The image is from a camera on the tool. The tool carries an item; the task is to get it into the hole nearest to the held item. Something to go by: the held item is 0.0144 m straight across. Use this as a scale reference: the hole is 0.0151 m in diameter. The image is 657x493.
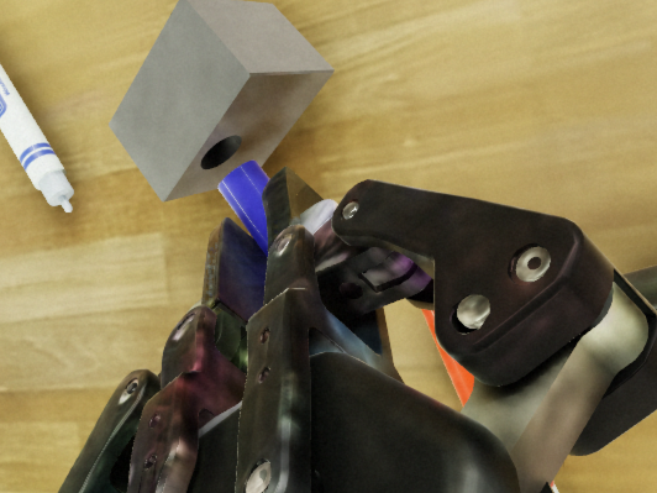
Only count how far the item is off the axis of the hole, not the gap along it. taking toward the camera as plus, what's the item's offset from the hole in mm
-3.4 mm
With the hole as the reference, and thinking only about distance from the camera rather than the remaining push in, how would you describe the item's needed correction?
Closer to the camera
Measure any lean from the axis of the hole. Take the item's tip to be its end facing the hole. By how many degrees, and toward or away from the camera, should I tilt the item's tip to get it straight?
7 degrees, away from the camera.
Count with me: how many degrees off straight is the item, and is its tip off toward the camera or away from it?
7 degrees, toward the camera.
